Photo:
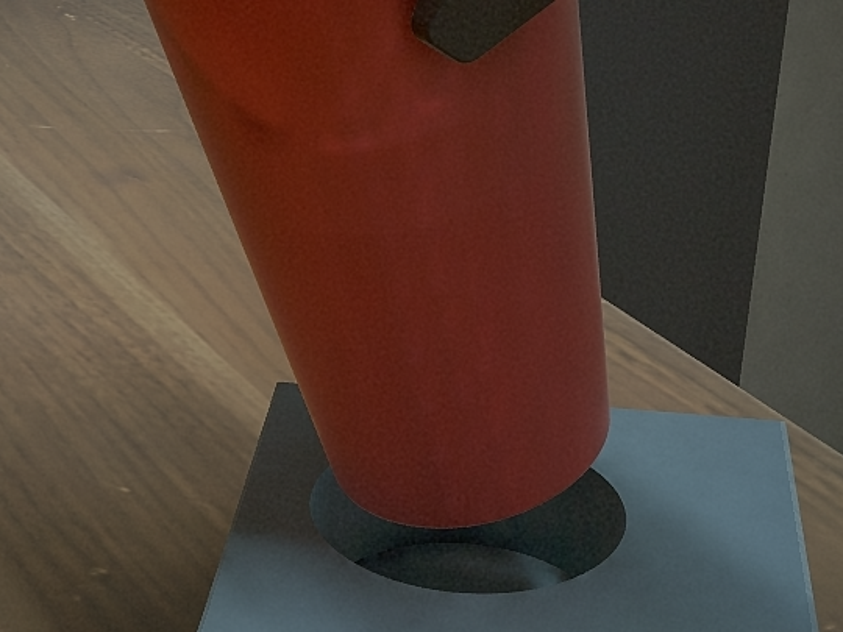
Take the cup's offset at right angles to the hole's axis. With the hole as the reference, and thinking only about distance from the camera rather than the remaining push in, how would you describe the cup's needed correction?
Closer to the camera

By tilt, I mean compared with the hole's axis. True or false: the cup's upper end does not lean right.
true

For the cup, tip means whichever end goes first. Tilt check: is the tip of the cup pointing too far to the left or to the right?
right

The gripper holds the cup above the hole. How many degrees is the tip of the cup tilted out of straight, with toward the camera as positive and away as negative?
-10°

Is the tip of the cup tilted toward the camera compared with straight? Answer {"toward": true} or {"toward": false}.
{"toward": false}
